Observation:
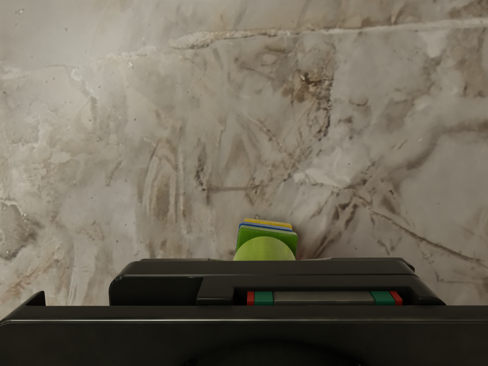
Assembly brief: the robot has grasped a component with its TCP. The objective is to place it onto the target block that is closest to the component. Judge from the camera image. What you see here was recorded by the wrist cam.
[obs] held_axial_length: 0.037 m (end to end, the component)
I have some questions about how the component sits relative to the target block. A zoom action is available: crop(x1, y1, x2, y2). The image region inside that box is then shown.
crop(190, 200, 320, 330)
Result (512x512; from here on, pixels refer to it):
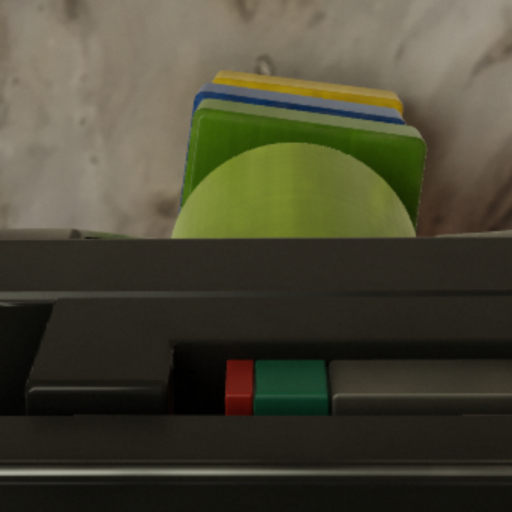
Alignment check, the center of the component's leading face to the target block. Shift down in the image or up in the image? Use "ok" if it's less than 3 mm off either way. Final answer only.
ok
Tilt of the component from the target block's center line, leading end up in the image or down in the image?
Up
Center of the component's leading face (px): x=293, y=260
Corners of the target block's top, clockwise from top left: x=192, y=107, x=426, y=136, x=397, y=374, x=164, y=342
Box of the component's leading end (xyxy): [169, 139, 417, 377]
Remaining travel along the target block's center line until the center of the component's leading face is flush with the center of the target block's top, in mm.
Hard to tell from nearly end-on: roughly 0 to 13 mm. A look from the side would settle it.
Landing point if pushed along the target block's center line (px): x=293, y=242
